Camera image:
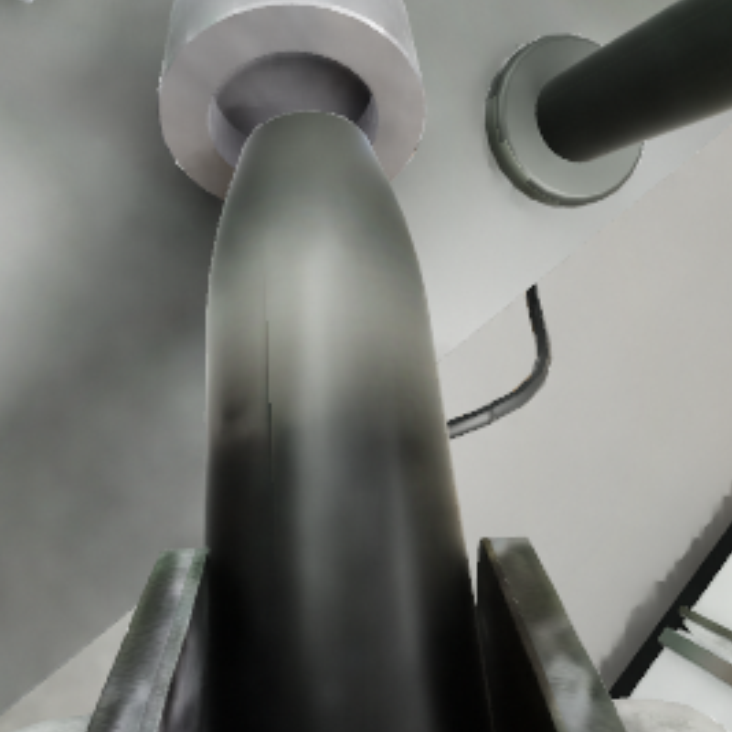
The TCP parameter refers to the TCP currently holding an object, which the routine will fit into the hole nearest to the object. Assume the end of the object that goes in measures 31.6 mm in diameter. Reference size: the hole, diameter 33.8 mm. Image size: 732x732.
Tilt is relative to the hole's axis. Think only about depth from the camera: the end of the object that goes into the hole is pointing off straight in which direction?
Toward the camera
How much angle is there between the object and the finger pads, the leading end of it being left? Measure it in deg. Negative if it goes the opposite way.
3
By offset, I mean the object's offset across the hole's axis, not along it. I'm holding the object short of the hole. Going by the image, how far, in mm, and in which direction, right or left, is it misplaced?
2.2 mm, right
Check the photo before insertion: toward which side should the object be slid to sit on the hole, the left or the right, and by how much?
The left, 2.2 mm
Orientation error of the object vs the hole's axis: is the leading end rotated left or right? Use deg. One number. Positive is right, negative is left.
-1
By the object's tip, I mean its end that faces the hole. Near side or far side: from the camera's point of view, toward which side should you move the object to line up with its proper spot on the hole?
Near side
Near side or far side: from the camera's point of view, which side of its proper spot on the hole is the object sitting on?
Far side
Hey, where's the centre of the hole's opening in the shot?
(294, 126)
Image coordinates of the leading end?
(306, 147)
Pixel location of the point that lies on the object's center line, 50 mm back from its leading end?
(323, 387)
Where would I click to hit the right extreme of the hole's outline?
(379, 124)
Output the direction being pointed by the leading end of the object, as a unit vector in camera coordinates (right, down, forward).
[-0.09, -0.89, 0.44]
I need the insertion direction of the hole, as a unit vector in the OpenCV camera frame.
[-0.08, -0.79, 0.60]
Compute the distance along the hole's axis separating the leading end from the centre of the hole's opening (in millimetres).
2.7 mm
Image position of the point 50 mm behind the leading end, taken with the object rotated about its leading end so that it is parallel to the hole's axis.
(317, 363)
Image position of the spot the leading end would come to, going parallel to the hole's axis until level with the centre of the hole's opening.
(305, 138)
